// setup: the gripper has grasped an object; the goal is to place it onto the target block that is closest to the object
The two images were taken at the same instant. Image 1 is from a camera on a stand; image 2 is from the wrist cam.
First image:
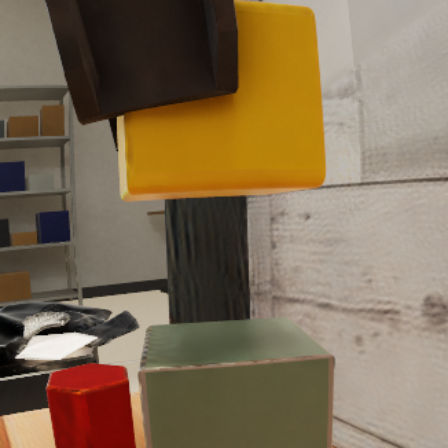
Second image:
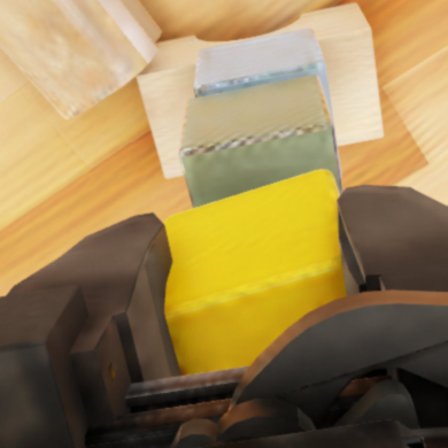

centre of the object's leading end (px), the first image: (211, 194)
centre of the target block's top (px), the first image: (227, 338)
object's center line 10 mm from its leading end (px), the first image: (208, 135)
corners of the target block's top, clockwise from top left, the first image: (146, 324), (290, 315), (337, 354), (135, 369)
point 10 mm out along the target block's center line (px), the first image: (225, 280)
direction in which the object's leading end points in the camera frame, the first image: [0.05, 0.98, 0.17]
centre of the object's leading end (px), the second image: (271, 264)
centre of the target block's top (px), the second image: (268, 205)
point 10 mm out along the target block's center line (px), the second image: (271, 230)
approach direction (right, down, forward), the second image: [-0.03, -0.52, 0.85]
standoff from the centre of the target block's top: 24.6 mm
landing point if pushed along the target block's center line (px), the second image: (266, 198)
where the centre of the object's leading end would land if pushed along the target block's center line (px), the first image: (217, 338)

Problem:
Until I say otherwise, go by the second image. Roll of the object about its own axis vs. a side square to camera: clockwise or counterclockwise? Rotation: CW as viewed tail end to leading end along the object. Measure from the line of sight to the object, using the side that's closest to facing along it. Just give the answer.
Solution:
counterclockwise

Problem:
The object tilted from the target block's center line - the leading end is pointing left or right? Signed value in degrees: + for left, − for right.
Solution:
-0.4

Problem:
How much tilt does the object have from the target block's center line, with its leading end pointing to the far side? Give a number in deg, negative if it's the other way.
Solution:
0.5

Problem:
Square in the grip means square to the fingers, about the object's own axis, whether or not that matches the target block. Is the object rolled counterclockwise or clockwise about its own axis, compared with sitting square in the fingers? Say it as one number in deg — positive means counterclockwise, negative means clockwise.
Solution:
8.5

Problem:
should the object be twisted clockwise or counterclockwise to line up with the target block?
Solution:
clockwise

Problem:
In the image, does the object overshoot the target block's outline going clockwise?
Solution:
No.

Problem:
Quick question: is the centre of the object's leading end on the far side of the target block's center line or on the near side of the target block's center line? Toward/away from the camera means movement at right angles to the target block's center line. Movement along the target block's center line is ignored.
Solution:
near side

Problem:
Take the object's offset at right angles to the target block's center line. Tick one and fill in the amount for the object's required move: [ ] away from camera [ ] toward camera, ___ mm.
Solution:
Away from camera, 1.7 mm

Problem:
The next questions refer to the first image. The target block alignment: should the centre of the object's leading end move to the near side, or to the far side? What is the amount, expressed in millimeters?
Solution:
0.3 mm to the far side

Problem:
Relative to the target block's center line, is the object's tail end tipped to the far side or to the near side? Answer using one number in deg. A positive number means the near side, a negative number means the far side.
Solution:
0.4
